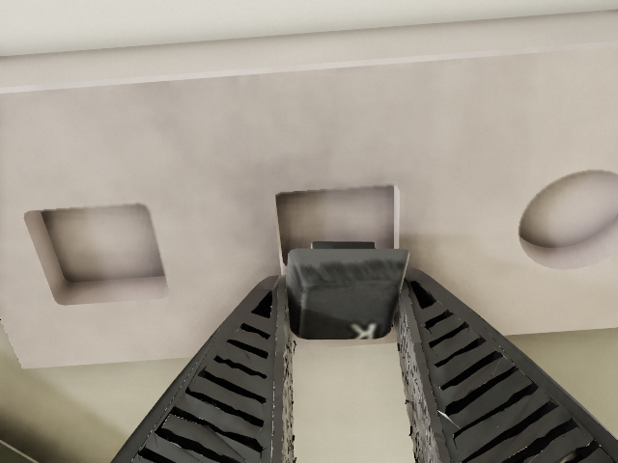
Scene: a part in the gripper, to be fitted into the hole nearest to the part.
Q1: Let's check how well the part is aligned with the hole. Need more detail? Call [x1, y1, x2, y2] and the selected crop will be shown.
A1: [160, 130, 410, 380]
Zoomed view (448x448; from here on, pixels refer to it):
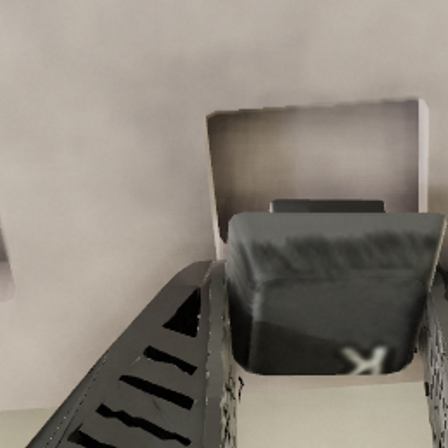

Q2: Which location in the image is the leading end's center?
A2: [322, 239]

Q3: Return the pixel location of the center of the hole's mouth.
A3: [319, 196]

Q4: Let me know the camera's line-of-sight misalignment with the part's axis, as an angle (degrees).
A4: 47.6°

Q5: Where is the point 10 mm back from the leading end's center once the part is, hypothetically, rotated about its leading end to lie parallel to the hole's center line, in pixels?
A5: [330, 314]

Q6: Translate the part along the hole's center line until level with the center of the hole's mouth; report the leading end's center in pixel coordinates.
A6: [319, 213]

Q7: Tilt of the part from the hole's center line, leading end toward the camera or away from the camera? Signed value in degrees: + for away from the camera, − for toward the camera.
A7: -9.0

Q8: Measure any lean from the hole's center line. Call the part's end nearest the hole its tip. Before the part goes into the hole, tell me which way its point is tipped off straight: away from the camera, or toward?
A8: Toward

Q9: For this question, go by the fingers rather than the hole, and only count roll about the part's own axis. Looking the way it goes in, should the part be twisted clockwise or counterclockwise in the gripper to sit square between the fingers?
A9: It should be twisted counterclockwise in the gripper.

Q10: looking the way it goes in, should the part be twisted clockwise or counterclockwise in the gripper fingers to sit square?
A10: counterclockwise

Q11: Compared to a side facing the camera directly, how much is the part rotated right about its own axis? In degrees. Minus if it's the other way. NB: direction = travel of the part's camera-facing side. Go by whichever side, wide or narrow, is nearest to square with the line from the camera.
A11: 11.2

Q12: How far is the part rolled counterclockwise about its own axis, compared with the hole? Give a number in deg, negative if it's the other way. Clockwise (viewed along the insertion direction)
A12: -7.6

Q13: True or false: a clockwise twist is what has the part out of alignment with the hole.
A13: True

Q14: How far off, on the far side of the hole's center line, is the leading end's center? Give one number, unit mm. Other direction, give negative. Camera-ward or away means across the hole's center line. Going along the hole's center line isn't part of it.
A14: 2

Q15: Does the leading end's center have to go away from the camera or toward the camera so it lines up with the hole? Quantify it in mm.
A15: toward, 2 mm
